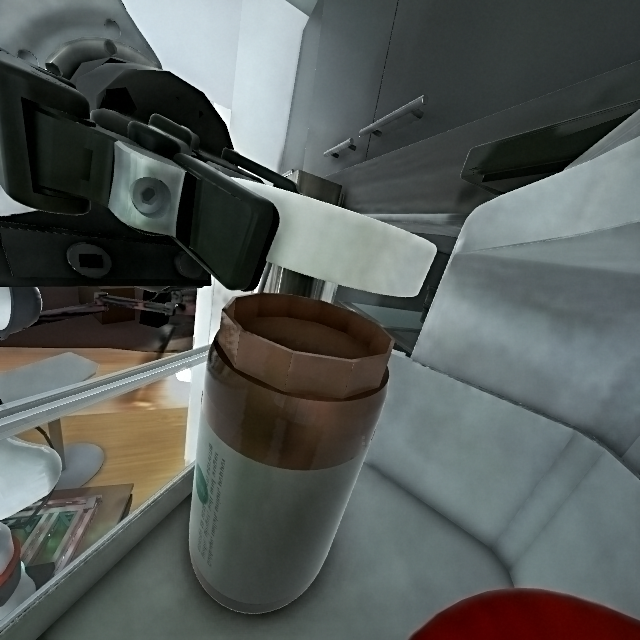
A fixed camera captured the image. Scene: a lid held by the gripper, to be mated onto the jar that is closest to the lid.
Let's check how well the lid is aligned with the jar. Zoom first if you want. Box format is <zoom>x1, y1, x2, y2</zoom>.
<zoom>100, 140, 420, 460</zoom>
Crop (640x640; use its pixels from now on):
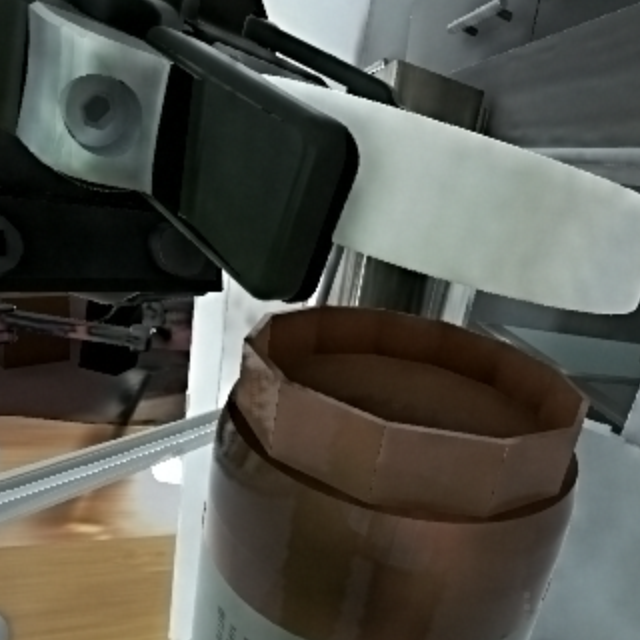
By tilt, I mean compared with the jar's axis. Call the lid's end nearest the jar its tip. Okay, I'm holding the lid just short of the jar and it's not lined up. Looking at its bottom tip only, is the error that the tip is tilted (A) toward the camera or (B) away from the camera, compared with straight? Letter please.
B
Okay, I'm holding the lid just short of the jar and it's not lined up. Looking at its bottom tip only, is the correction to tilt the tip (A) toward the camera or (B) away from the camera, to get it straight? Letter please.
A
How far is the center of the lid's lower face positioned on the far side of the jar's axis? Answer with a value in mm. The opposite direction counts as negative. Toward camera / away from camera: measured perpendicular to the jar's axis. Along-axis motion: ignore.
1.3
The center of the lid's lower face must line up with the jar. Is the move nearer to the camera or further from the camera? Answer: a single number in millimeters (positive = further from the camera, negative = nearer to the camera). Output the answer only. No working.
-1.3
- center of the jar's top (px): x=424, y=355
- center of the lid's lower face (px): x=439, y=238
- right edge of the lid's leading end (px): x=624, y=295
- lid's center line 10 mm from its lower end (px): x=455, y=184
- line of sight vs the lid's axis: 83°
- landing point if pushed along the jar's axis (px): x=414, y=351
